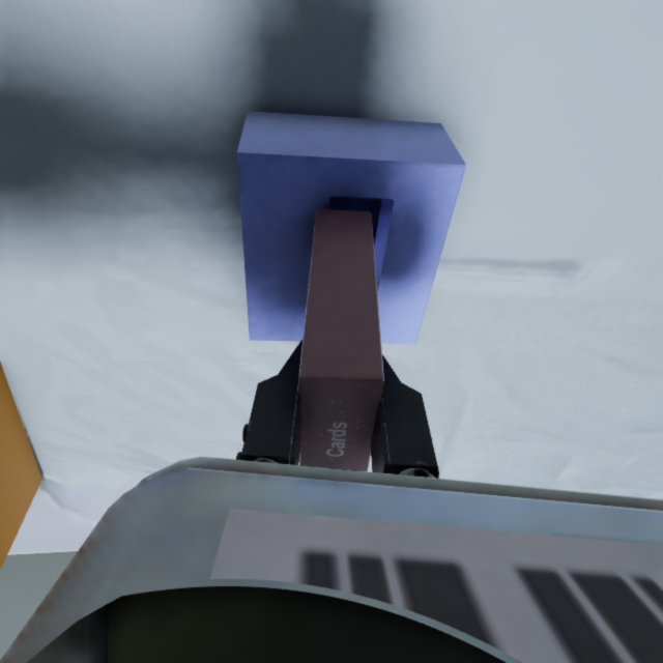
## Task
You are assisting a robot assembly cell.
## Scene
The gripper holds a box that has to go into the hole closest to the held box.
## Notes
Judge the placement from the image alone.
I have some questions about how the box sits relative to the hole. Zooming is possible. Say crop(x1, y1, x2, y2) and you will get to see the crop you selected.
crop(100, 80, 510, 490)
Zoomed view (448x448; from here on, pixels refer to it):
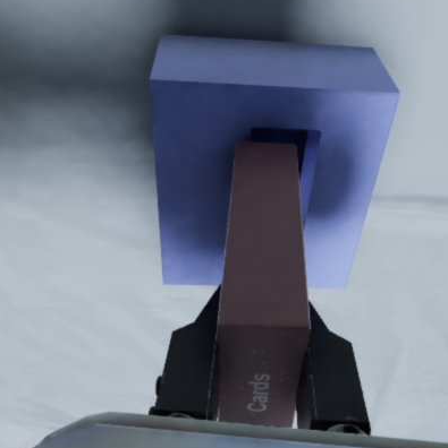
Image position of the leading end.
(262, 204)
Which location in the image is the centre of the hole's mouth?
(277, 196)
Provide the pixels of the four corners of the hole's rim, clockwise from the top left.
(251, 126), (321, 130), (299, 252), (241, 251)
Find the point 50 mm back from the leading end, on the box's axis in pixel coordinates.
(260, 292)
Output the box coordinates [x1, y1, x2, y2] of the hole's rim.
[241, 126, 321, 252]
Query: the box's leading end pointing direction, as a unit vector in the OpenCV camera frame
[0.03, -0.68, 0.73]
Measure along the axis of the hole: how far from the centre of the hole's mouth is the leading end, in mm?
1 mm
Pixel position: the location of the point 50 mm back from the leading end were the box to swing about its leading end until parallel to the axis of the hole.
(271, 293)
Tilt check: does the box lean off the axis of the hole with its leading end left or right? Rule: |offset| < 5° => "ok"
ok
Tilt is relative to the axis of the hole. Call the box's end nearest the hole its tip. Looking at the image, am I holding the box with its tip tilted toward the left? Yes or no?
No
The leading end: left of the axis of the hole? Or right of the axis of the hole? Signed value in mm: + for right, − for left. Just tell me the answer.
-7
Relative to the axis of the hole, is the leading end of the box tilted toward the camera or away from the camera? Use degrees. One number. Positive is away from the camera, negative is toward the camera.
+1
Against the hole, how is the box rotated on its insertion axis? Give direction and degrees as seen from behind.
Anticlockwise 2°
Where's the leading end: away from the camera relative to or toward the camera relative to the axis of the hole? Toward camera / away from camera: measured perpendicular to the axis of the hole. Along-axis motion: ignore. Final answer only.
Away
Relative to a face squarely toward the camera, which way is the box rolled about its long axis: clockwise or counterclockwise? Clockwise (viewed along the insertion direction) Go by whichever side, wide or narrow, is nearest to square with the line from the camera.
Clockwise
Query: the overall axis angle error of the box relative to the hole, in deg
4°
